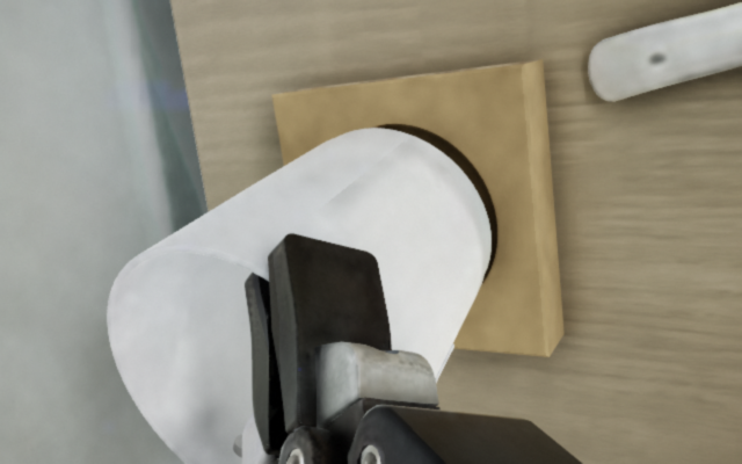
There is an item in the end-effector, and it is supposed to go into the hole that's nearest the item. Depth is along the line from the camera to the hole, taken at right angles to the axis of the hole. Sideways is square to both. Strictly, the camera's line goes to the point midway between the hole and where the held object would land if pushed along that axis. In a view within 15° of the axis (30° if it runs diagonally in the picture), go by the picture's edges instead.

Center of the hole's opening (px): (402,222)
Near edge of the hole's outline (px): (482,175)
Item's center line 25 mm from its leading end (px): (356,263)
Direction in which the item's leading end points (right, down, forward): [0.43, -0.44, 0.78]
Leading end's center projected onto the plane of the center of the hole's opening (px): (418,209)

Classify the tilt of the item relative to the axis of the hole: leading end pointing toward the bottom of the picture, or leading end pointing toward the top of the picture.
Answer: Up

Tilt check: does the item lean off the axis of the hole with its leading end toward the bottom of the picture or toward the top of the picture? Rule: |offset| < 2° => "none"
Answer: Up

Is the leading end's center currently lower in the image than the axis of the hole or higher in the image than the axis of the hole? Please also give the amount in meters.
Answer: 0.0009 m higher

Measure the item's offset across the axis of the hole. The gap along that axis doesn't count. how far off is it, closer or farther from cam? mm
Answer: closer, 7.8 mm

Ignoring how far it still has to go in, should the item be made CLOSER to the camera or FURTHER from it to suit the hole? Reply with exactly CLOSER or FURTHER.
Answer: FURTHER
